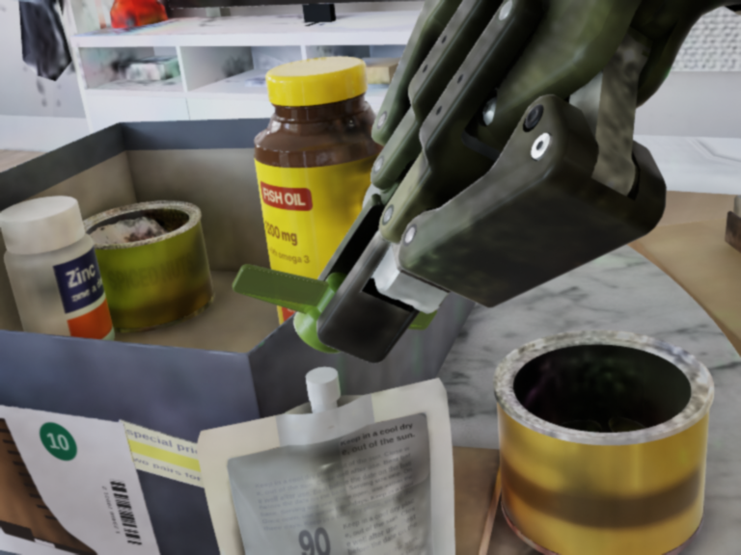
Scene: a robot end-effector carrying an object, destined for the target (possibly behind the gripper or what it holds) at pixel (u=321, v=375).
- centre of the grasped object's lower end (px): [318, 336]
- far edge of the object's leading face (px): [318, 319]
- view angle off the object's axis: 57°
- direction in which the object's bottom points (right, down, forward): [-0.47, 0.75, 0.47]
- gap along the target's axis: 13.0 mm
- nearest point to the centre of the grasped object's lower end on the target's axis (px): [316, 337]
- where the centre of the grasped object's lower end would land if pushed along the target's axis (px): [323, 374]
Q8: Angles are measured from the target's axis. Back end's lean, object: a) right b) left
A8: a
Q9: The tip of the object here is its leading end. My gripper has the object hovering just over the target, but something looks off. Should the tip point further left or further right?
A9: Further right.
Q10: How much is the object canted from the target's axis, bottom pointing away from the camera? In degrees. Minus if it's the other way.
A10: +13
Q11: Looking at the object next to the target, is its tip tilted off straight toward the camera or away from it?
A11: Its tip is tilted off away from the camera.
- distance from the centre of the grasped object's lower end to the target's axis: 0.6 mm
